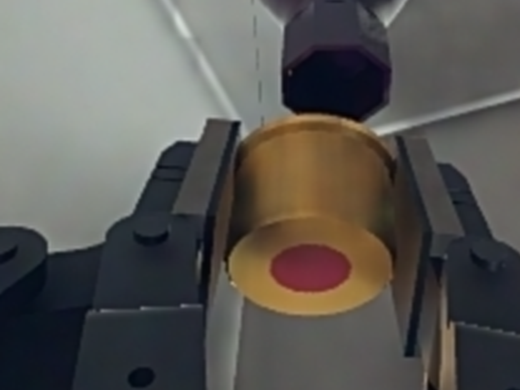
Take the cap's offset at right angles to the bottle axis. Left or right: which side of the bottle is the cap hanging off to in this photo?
left

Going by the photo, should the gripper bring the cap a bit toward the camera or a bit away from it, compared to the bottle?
A bit toward the camera, 3 mm.

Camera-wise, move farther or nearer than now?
Nearer

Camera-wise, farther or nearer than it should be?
Farther
